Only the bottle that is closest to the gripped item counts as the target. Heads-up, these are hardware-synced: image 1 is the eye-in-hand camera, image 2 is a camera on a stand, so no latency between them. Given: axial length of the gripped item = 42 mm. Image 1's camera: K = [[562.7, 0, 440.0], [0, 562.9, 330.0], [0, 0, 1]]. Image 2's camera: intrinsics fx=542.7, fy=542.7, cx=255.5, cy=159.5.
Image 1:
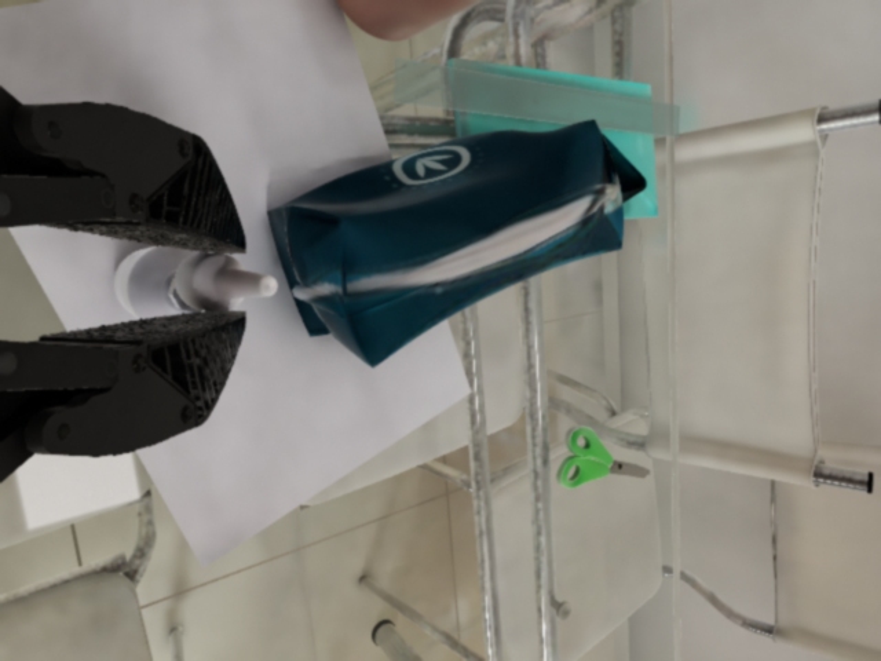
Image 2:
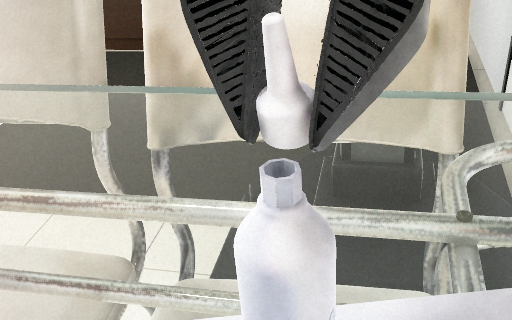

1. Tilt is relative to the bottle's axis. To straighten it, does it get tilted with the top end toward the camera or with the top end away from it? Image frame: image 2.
Top away

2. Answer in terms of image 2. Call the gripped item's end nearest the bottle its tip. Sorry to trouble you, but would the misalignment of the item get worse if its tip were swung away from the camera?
Yes

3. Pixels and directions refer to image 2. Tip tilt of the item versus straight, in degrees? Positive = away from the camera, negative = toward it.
+14°

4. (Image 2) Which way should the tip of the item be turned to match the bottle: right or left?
Left

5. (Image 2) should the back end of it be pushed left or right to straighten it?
right

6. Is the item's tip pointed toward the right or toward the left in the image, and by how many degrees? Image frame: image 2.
Toward the right, 5°

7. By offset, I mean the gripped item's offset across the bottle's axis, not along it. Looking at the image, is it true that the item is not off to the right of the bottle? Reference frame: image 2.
No

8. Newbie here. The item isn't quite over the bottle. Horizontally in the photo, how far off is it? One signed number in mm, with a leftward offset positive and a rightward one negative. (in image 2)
-4 mm

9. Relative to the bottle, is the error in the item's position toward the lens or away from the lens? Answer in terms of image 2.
Toward the lens

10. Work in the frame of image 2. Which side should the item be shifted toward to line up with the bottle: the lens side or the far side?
the far side
